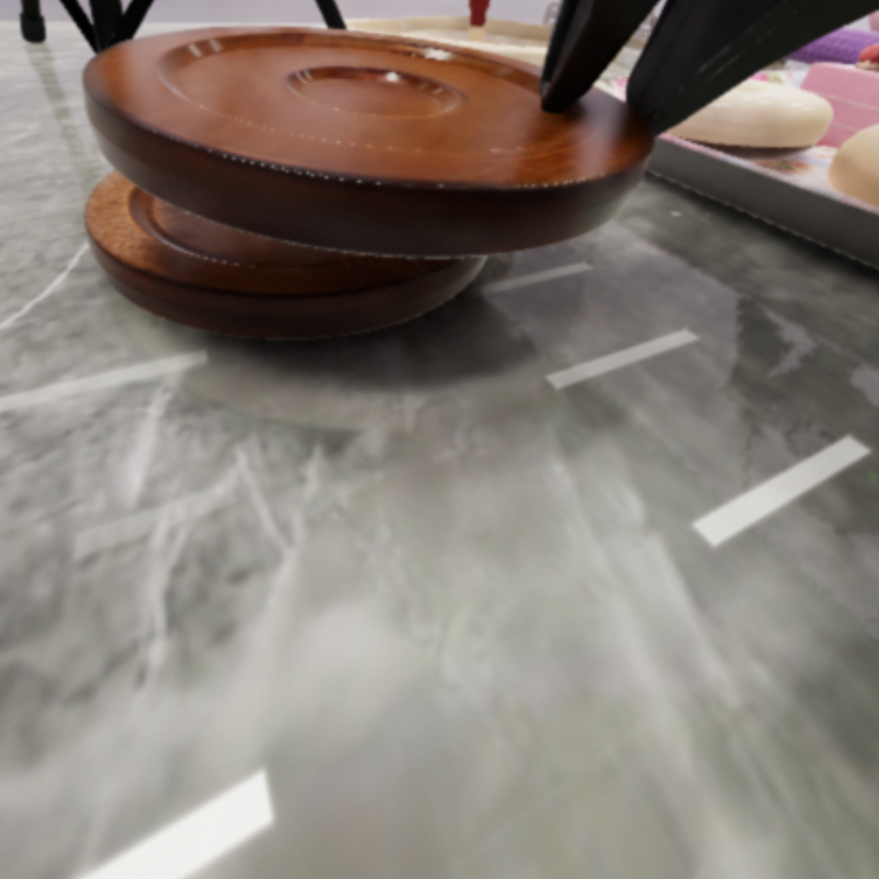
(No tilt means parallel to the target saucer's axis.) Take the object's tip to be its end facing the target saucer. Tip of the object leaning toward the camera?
No
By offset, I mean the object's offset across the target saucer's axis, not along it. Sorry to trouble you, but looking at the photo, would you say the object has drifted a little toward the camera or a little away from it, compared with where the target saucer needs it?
toward
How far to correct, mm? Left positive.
17.1 mm
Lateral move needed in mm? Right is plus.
-17.1 mm
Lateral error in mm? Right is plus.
17.1 mm
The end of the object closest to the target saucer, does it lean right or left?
It leans left.
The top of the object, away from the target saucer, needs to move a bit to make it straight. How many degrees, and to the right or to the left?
3° to the left
